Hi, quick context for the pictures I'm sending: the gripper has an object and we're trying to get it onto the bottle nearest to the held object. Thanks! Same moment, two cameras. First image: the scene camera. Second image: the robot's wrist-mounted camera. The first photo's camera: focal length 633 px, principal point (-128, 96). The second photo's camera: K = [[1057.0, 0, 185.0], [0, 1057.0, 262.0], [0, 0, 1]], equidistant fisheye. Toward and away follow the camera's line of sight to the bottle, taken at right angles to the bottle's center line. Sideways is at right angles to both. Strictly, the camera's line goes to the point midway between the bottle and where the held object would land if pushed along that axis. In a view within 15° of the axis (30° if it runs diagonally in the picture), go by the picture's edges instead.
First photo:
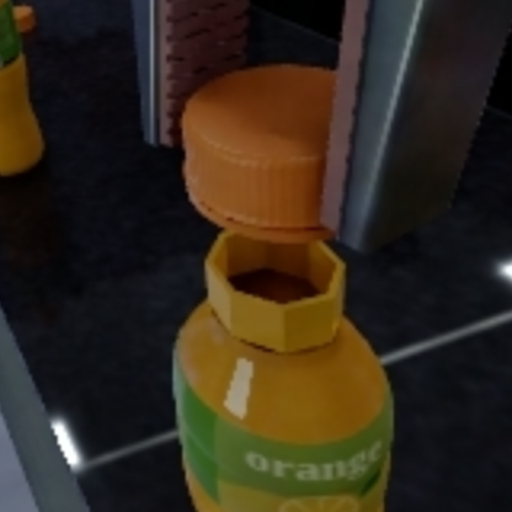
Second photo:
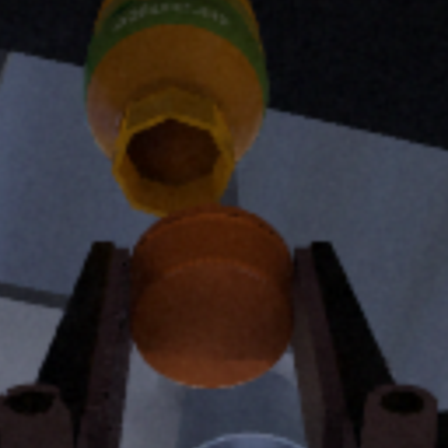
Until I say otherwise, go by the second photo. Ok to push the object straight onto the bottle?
No. Swing the object's tail end 3 degrees nearer to the camera, pivoting on its leading end. Move the object 7.5 mm to the left and 7.0 mm nearer to the camera. Then guide it straight on.
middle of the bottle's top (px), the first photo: (272, 263)
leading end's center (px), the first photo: (279, 180)
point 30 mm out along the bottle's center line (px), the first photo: (270, 156)
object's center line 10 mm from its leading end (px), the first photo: (276, 139)
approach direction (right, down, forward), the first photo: [0.30, 0.84, 0.45]
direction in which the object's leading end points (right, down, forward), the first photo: [0.35, 0.82, 0.46]
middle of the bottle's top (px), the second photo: (173, 168)
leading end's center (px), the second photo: (210, 274)
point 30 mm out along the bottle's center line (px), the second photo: (171, 237)
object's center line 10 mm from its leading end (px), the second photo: (211, 305)
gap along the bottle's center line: 32.1 mm
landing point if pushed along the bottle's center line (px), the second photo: (207, 196)
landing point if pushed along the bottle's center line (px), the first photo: (280, 298)
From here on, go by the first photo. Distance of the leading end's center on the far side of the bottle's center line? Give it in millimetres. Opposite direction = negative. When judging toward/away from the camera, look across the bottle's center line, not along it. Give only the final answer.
-10.2
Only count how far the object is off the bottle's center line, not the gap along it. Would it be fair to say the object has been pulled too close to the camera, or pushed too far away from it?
pulled
